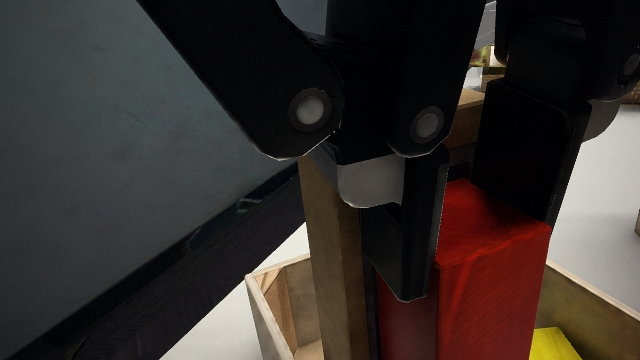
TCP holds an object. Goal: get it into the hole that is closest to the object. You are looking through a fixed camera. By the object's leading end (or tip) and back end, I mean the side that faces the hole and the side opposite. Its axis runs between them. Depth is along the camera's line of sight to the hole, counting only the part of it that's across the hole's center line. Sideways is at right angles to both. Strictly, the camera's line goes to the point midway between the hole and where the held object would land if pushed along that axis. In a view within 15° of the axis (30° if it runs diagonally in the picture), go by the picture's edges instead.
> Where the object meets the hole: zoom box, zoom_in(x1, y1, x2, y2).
zoom_in(320, 40, 640, 360)
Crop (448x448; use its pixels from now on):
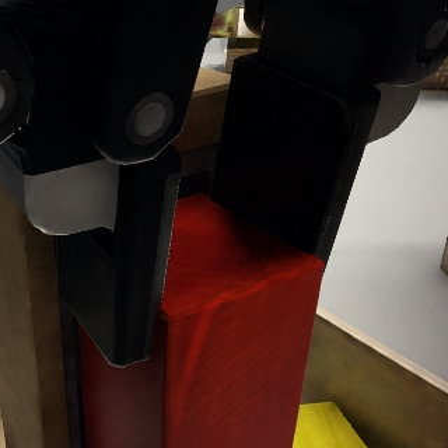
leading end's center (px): x=138, y=330
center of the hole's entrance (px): x=140, y=320
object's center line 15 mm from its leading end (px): x=184, y=377
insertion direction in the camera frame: [-0.38, -0.36, 0.85]
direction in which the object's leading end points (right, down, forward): [-0.36, -0.38, 0.85]
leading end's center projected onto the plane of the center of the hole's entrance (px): x=136, y=328
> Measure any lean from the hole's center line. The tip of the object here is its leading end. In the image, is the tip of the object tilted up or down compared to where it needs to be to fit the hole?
up
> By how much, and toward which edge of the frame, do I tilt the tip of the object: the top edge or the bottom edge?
2° toward the bottom edge
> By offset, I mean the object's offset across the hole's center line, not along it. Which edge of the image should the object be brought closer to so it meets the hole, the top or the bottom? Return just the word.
top
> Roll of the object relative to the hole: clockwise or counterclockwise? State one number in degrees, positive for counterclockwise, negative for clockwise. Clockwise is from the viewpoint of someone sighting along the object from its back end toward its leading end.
0
